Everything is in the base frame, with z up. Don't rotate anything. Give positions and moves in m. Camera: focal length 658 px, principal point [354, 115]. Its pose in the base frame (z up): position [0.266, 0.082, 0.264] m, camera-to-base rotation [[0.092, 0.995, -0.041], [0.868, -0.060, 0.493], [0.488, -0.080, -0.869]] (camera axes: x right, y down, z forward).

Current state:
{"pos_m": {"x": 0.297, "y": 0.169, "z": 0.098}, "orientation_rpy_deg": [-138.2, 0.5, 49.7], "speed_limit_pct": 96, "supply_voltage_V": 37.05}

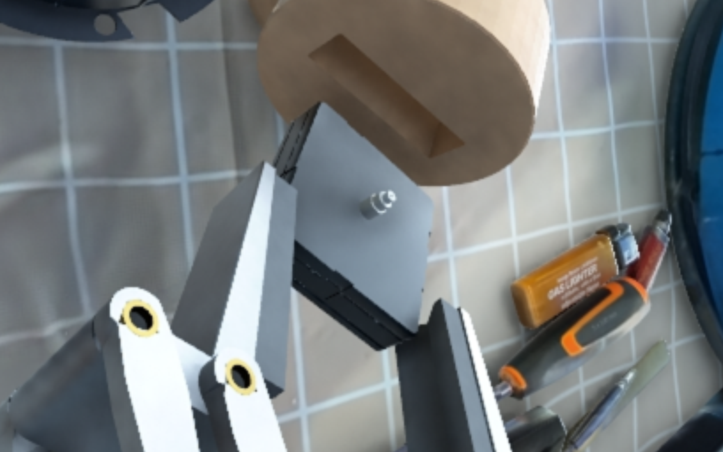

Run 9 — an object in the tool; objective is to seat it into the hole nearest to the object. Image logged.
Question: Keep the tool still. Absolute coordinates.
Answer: {"x": 0.297, "y": 0.169, "z": 0.098}
